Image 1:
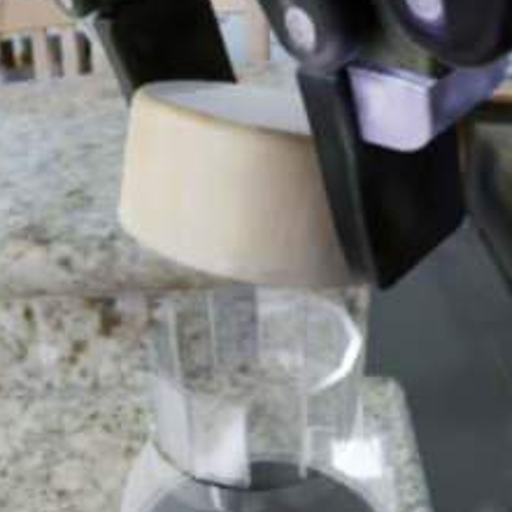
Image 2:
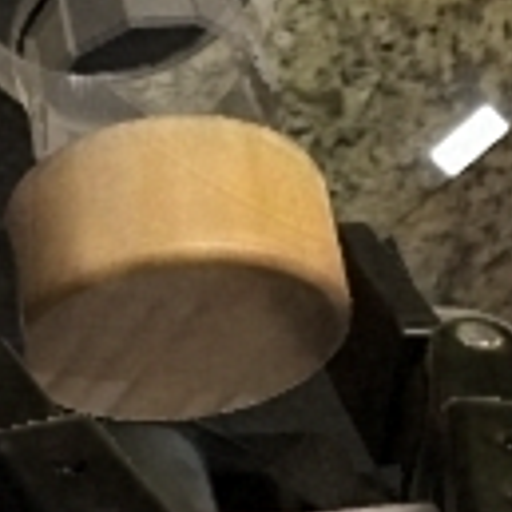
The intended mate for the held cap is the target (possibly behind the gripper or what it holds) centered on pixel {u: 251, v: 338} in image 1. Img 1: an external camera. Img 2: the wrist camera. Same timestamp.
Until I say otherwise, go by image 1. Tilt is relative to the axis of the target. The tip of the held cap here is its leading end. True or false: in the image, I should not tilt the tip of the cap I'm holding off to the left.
True

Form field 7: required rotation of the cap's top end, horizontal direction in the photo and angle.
Left, 12°

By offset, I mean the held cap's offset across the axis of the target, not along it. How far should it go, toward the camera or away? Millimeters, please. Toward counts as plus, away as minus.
-2 mm

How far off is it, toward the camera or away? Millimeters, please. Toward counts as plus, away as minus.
+2 mm

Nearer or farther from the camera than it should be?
nearer

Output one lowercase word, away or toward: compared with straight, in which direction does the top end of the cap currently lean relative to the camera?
away

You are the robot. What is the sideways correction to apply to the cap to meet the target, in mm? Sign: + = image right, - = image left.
-2 mm

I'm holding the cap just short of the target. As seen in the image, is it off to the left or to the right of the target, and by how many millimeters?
To the right, 2 mm
